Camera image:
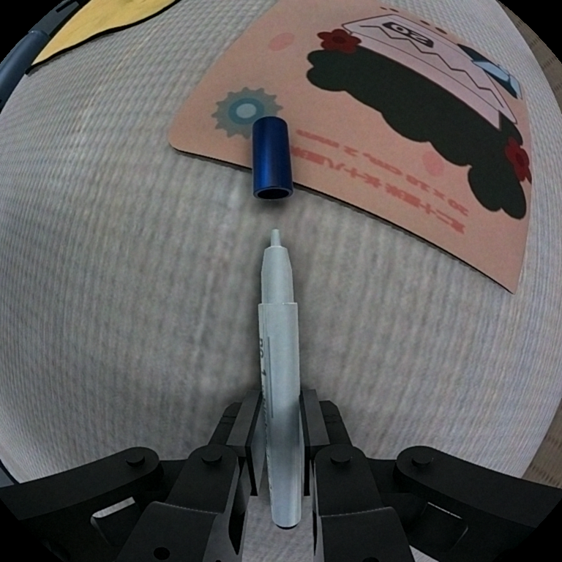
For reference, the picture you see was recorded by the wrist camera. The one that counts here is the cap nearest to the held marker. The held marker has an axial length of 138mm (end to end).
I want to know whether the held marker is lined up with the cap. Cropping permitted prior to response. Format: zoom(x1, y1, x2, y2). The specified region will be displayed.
zoom(190, 160, 350, 320)
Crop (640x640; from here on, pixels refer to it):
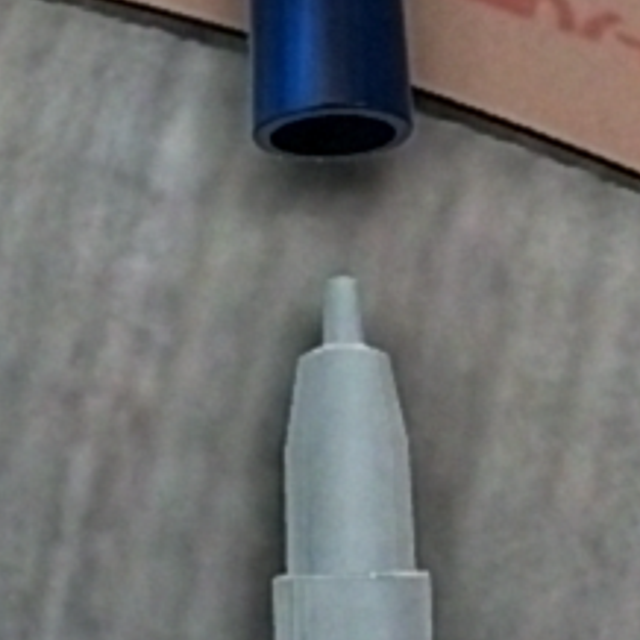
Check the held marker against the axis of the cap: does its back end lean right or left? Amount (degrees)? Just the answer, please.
Left, 1°
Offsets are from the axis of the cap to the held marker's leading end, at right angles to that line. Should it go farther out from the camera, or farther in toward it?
Farther in toward the camera, 2.3 mm.
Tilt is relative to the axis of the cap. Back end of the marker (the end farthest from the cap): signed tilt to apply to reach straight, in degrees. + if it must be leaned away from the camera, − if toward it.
5°
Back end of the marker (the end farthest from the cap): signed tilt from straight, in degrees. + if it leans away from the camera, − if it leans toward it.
-5°
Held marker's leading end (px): (341, 281)
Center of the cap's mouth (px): (332, 136)
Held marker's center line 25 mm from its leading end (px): (350, 559)
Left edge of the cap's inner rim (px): (268, 140)
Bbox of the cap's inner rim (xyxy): [269, 114, 396, 156]
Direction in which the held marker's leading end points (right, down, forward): [-0.04, -1.00, 0.07]
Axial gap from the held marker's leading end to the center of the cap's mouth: 13.1 mm
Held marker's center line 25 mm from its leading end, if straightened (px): (356, 557)
